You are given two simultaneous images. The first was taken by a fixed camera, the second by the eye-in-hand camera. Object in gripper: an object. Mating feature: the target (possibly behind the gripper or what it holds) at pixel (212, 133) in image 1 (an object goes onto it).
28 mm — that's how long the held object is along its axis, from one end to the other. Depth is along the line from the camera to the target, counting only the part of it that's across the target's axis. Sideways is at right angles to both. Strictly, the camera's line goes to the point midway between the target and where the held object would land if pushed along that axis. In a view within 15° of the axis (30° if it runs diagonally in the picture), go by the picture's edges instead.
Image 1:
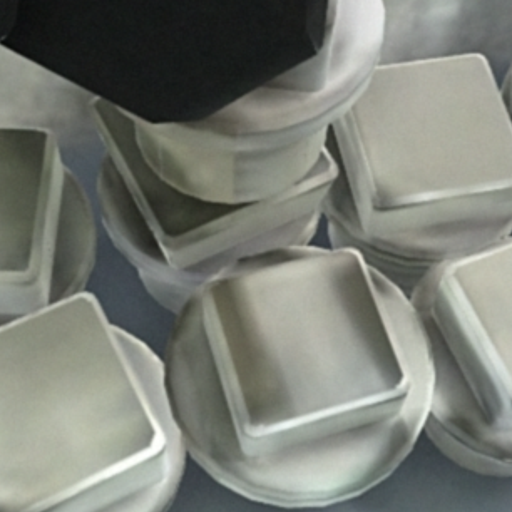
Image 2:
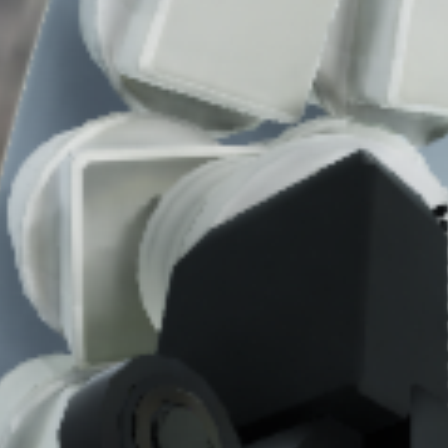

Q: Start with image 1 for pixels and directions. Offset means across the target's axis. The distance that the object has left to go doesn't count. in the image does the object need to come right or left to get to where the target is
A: left
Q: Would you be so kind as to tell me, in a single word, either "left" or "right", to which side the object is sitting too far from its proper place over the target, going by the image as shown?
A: right
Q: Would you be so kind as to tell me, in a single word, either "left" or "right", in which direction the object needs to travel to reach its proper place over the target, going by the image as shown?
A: left
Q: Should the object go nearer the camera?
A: No
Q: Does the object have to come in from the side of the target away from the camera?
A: No
